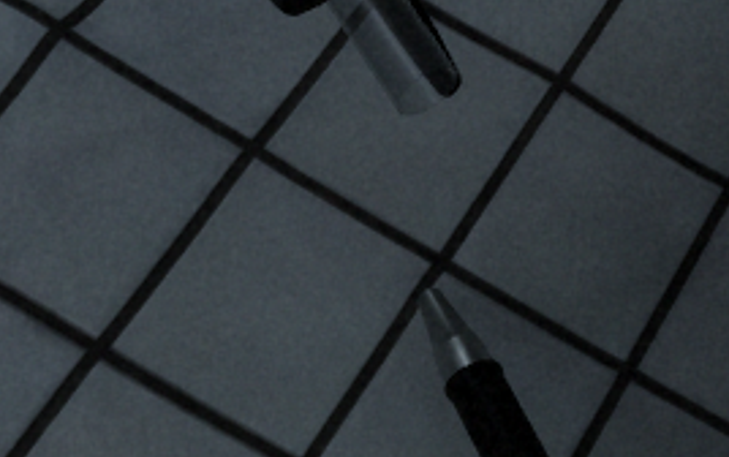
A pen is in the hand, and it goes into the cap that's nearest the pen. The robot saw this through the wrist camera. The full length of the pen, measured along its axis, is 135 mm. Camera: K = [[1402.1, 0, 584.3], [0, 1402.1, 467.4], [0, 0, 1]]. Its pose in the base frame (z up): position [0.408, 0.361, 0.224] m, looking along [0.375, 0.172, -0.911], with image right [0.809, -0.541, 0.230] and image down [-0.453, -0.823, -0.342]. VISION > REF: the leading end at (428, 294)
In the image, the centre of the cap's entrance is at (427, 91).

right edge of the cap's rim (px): (455, 73)
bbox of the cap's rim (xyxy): [399, 69, 455, 114]
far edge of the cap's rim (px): (434, 105)
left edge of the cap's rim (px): (400, 110)
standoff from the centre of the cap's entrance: 20.5 mm
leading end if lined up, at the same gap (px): (506, 209)
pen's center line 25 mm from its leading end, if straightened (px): (522, 438)

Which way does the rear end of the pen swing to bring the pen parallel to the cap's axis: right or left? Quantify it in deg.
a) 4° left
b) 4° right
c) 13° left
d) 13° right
b

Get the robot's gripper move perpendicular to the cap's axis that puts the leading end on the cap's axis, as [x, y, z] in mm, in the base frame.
[10.1, 0.1, 16.0]

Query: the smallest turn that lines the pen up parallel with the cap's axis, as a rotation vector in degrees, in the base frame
[11, 0, 9]

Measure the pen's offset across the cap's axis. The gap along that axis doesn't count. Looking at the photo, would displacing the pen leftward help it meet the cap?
No

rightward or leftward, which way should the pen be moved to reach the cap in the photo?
rightward

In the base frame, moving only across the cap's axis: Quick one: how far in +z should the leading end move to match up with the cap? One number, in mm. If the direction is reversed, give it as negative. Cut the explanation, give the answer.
16.0

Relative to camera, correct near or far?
Near

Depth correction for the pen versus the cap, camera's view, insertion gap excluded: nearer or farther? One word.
nearer

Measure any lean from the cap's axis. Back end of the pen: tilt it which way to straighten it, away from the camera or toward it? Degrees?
Away from the camera, 13°

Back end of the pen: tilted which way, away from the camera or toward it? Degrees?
Toward the camera, 13°
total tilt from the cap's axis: 14°
